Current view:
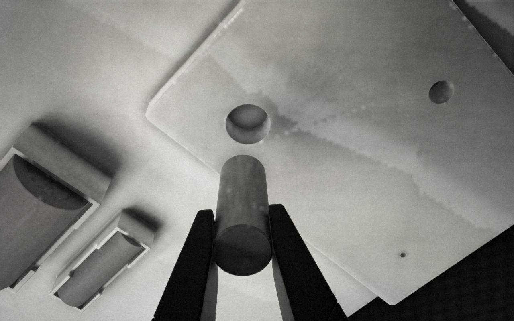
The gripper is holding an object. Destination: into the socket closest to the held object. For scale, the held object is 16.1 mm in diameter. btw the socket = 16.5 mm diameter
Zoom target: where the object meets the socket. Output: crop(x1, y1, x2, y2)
crop(70, 41, 350, 321)
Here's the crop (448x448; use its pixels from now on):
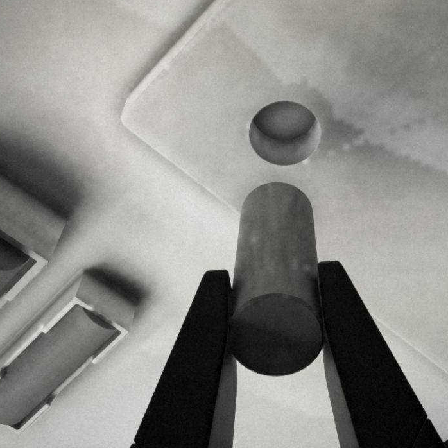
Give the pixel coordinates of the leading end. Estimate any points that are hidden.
(276, 214)
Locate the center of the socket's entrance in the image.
(284, 134)
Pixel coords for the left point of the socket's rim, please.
(249, 134)
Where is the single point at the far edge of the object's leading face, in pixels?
(277, 247)
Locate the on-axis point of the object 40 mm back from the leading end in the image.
(276, 308)
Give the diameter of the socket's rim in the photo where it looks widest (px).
70 px
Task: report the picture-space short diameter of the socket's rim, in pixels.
63 px
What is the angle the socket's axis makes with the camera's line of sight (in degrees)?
26°
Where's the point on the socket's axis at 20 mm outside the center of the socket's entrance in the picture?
(286, 174)
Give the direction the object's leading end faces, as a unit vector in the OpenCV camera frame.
[-0.02, -0.38, 0.92]
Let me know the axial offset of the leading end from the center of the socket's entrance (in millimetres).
19.2 mm
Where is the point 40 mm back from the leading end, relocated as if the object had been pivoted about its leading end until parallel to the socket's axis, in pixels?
(278, 332)
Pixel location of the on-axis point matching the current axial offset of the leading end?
(286, 172)
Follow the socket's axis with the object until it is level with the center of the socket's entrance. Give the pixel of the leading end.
(276, 173)
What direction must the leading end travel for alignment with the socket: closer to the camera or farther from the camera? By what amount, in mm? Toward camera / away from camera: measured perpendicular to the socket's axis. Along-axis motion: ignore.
Closer, 10.6 mm
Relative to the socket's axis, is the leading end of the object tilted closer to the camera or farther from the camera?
Farther
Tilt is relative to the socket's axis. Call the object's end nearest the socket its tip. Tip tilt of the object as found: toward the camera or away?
As found, the tip is tilted 8° away from the camera.
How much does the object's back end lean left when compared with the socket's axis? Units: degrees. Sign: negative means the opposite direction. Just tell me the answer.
0
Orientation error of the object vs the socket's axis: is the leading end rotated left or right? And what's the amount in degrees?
0°
